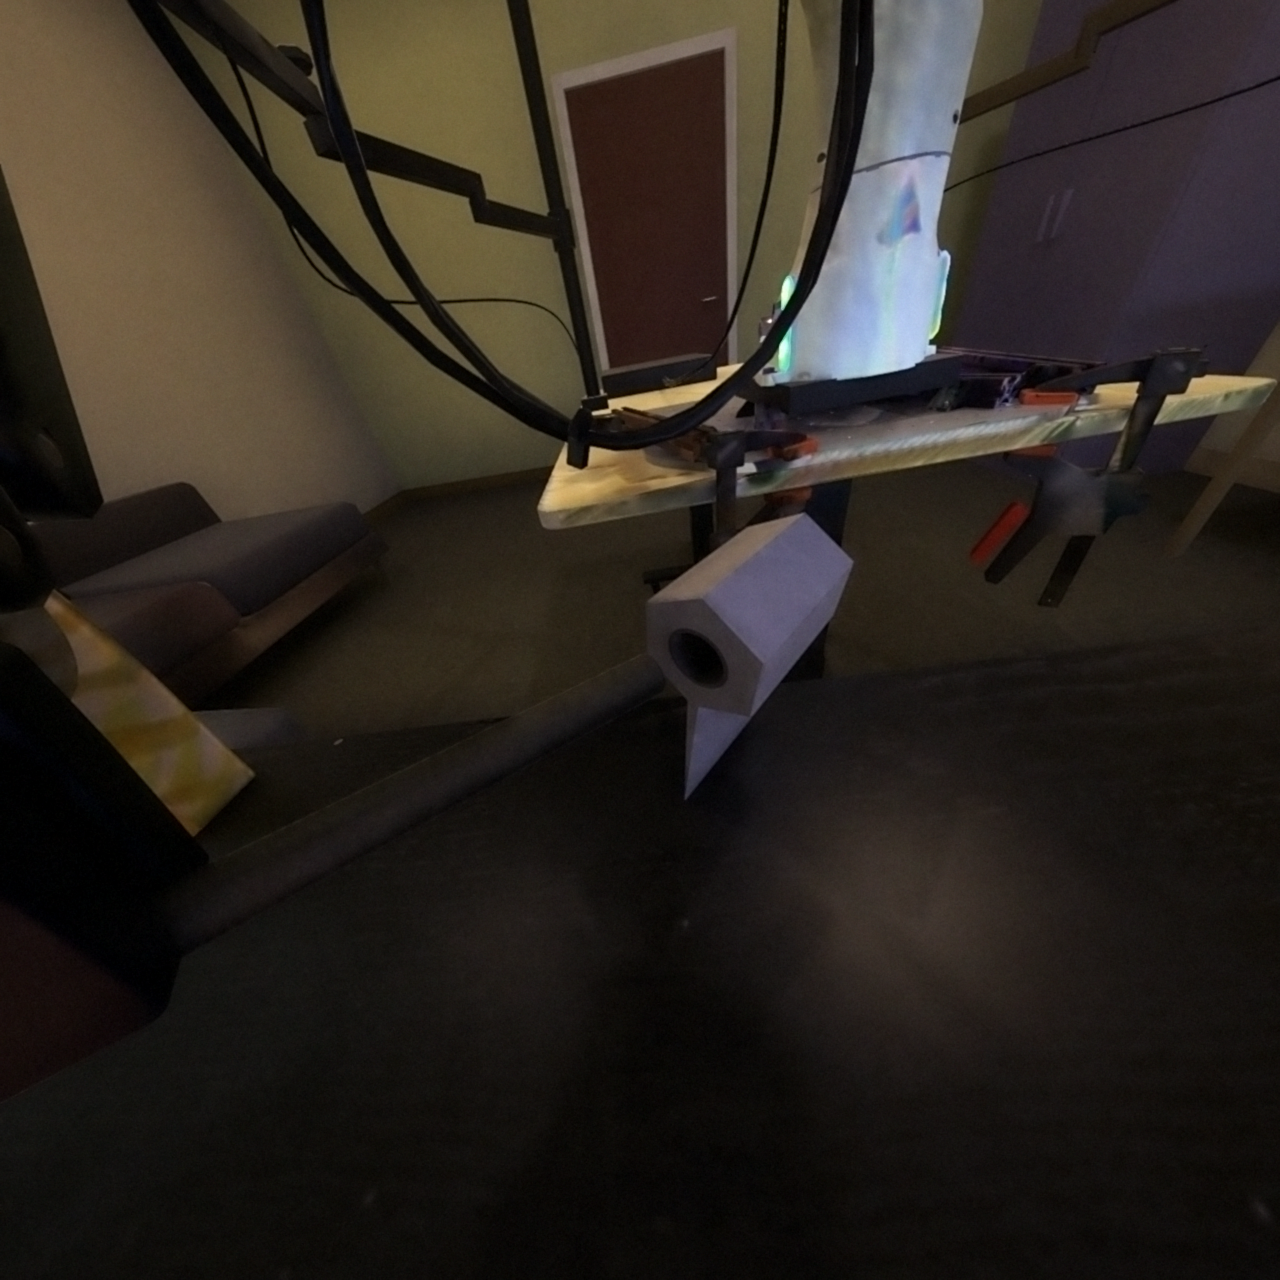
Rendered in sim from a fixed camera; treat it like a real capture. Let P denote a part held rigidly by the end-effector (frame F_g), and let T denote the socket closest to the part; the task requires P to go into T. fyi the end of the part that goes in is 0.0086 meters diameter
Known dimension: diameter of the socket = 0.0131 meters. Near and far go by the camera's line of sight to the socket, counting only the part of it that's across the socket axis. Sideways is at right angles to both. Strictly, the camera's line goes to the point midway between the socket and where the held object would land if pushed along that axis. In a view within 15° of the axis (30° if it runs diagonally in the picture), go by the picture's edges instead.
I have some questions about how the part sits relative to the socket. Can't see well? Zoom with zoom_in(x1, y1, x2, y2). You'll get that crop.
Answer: zoom_in(410, 480, 760, 830)
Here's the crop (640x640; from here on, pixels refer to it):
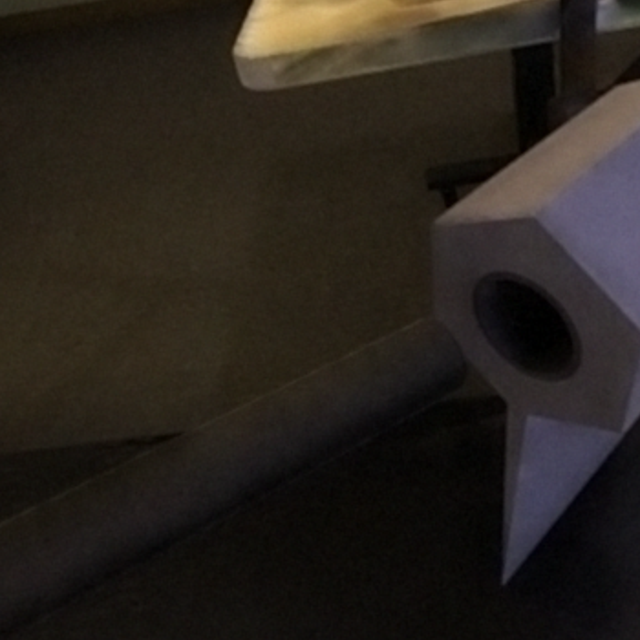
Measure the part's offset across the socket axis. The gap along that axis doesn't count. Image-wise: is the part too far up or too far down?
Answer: Too far up
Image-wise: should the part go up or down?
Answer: Down
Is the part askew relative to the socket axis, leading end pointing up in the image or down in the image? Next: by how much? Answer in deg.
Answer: Down, 13°
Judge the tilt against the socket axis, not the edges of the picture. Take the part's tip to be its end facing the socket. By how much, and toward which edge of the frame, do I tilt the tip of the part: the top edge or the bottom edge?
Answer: 13° toward the top edge
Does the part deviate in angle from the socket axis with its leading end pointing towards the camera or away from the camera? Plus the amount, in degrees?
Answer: Towards, 4°
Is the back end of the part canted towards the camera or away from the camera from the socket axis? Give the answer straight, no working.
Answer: Away
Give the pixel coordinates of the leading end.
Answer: (447, 351)
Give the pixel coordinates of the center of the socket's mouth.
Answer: (524, 327)
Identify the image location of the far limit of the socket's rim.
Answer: (500, 348)
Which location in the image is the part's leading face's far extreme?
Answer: (435, 363)
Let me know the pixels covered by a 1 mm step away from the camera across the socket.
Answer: 5.2
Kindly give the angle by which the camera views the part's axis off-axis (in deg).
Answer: 64°
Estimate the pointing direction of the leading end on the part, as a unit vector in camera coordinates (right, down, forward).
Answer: [0.82, -0.38, 0.44]
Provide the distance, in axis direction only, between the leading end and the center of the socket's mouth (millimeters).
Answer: 9.8 mm
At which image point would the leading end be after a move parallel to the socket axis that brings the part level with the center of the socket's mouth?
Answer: (501, 302)
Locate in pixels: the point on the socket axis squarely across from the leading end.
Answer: (471, 378)
